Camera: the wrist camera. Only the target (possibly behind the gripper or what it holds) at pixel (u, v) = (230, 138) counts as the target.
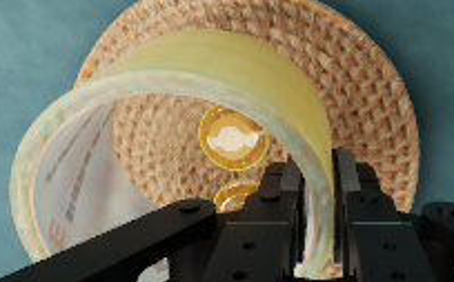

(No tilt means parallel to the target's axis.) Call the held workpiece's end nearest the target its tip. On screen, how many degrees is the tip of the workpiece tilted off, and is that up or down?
9°, up

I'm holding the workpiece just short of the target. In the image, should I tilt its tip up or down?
Down

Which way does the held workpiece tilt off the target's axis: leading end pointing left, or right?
Left

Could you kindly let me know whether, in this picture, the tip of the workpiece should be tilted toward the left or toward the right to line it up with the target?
The tip should be tilted toward the right.

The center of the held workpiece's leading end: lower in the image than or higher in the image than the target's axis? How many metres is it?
Higher, 0.0007 m

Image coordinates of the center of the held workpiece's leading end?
x=215, y=143

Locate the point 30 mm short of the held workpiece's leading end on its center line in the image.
x=197, y=182

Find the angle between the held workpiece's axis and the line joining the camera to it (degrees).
28°

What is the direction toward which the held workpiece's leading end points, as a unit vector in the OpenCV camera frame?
[-0.05, -0.39, 0.92]

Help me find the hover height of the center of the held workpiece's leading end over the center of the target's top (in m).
0.0107 m

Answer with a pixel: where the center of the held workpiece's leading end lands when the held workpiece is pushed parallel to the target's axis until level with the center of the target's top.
x=226, y=136

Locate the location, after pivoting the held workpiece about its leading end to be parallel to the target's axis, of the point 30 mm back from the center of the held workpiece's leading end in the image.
x=179, y=168

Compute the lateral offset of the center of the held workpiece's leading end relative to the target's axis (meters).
0.0020 m
